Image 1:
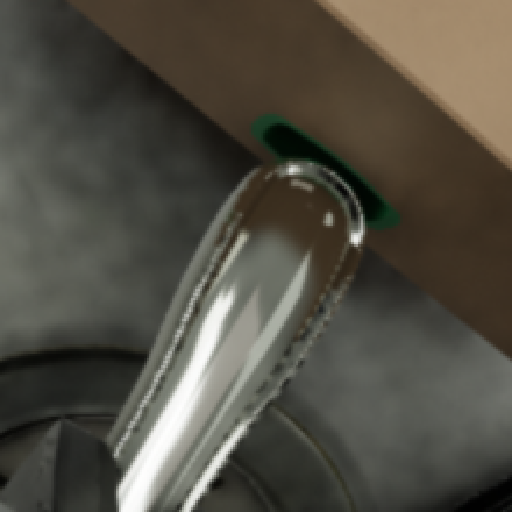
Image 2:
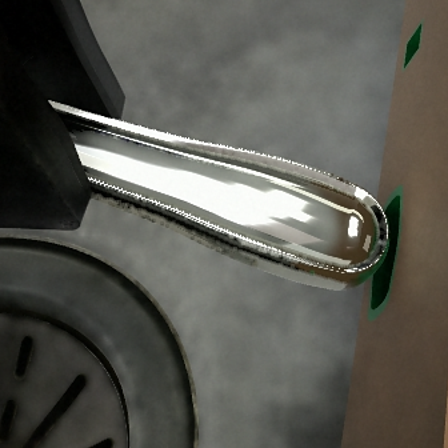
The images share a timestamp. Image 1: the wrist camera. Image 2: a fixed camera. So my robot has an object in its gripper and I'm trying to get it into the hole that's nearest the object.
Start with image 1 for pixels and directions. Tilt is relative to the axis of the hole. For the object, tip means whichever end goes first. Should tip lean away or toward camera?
toward

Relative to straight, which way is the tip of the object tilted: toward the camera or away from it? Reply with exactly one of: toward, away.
away

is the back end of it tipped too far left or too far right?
right
